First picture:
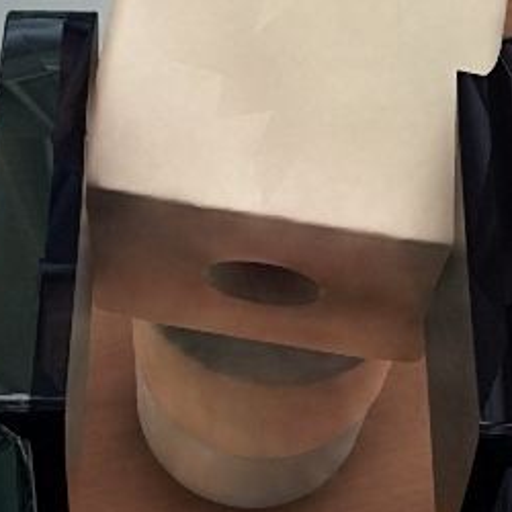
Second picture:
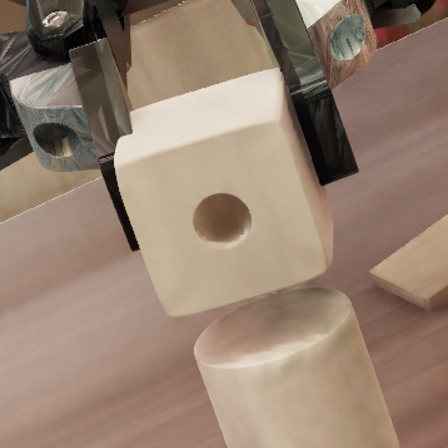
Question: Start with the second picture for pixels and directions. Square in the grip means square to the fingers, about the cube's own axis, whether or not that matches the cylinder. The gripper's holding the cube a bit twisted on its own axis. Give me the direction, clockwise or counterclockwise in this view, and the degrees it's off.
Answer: Clockwise, 8°
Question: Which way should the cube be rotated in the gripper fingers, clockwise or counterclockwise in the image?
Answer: Counterclockwise
